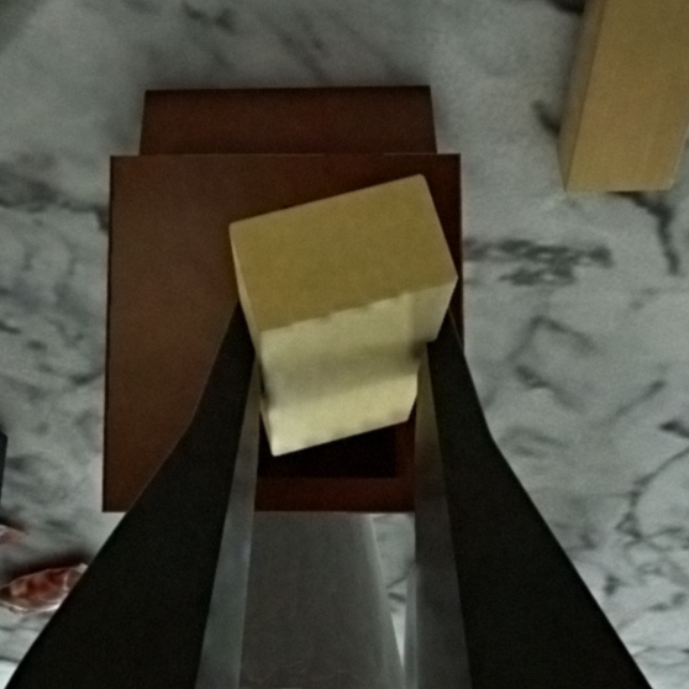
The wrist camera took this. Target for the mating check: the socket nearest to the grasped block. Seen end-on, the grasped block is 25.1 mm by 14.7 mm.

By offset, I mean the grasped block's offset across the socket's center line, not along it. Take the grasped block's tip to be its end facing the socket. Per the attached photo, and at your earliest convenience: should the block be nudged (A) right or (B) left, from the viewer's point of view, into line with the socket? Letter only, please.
B
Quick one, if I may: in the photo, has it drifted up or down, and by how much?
Up, 3.3 mm
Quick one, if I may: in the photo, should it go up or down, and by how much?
Down, 3.3 mm
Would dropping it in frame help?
Yes
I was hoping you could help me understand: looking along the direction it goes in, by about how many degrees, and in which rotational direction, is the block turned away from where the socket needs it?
15° counterclockwise
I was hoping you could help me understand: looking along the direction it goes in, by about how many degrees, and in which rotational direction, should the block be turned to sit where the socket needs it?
15° clockwise
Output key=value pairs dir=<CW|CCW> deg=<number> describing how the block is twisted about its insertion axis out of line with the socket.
dir=CCW deg=15
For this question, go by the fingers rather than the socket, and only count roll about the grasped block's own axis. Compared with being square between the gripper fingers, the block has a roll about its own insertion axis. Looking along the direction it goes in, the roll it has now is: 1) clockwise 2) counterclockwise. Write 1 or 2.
2
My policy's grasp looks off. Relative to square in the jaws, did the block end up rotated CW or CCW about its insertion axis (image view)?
CCW
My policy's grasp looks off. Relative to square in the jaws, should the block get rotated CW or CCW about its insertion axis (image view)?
CW
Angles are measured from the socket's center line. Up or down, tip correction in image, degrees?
Up 9°
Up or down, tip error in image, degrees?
Down 9°
